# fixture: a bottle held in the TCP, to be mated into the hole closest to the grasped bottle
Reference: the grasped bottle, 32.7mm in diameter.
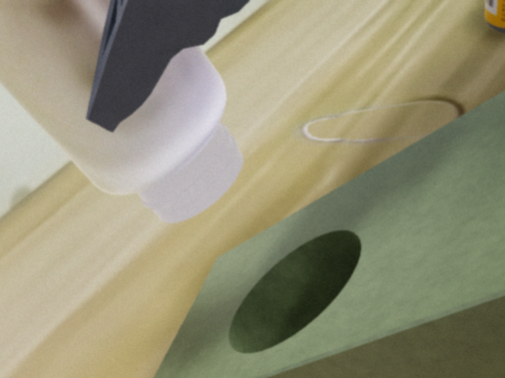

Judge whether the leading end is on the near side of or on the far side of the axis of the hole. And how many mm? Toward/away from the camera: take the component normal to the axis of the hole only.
far side, 0.3 mm
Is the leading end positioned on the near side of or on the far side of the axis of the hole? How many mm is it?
far side, 0.3 mm
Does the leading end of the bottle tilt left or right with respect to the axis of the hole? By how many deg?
left, 4°
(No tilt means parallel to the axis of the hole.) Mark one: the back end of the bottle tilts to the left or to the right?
right
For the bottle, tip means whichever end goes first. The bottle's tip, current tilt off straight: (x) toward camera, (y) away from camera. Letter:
y
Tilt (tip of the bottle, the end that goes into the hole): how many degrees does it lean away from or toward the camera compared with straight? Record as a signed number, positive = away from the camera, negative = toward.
15°
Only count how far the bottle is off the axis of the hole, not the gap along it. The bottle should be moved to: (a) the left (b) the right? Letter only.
a
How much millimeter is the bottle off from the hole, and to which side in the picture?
1.5 mm to the right
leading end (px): [199, 184]
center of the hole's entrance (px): [290, 290]
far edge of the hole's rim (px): [270, 268]
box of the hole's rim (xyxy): [229, 230, 360, 353]
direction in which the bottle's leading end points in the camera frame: [0.61, 0.63, 0.49]
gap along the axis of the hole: 31.7 mm
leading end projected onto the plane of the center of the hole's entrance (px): [295, 285]
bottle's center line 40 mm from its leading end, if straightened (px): [60, 40]
